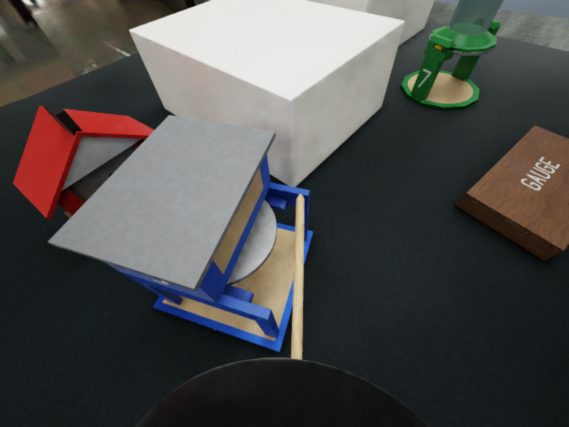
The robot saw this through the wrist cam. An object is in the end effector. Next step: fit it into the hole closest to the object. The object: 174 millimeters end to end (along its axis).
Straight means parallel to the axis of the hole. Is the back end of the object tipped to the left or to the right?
right
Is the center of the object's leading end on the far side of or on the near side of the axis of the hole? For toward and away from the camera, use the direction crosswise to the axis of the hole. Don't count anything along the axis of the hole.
Near side
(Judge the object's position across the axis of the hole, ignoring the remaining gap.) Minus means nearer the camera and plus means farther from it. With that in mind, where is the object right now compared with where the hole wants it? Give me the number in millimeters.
-18 mm
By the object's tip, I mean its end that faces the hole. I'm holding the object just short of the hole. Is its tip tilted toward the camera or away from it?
Toward the camera.
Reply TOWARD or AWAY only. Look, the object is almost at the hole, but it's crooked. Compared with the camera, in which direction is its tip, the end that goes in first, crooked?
TOWARD
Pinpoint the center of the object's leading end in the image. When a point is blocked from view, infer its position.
[300, 194]
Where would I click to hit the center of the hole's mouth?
[297, 200]
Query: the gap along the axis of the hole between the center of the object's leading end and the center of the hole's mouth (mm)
5
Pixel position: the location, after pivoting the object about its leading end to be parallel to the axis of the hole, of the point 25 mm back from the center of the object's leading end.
[293, 215]
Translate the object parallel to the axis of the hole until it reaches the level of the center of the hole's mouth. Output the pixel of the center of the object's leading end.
[301, 190]
